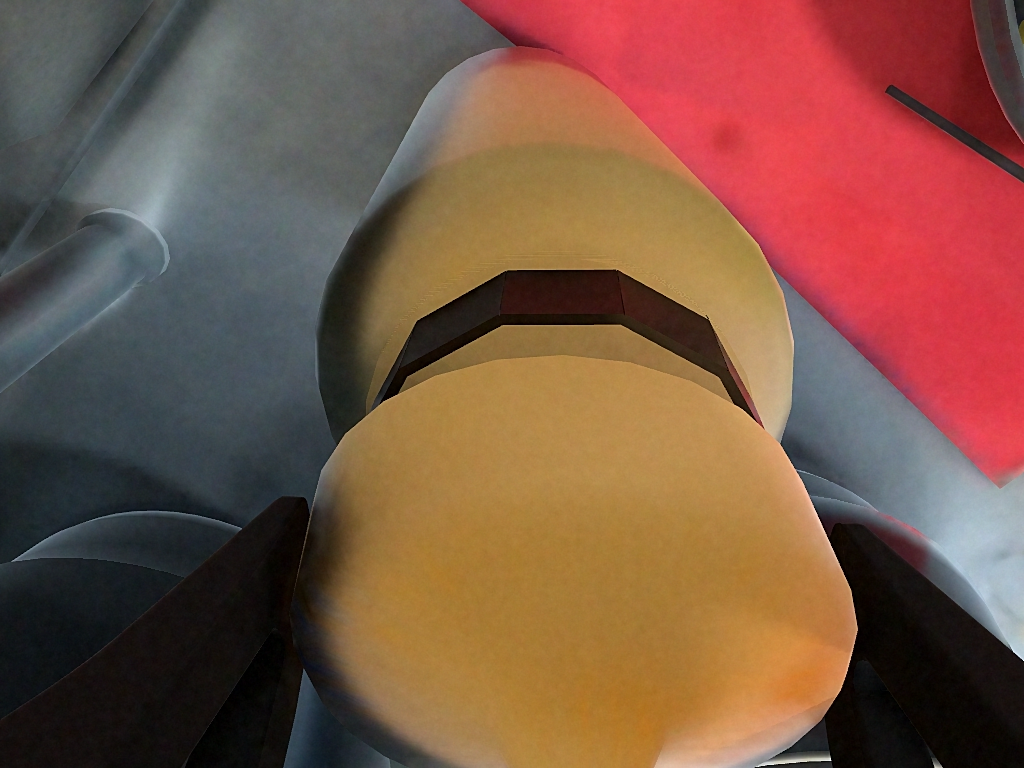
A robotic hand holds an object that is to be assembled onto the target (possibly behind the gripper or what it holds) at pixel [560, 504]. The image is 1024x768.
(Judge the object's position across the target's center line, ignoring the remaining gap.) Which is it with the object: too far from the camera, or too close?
Too far from the camera, 2.3 mm.

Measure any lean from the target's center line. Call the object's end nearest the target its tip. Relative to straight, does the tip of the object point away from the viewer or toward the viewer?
toward
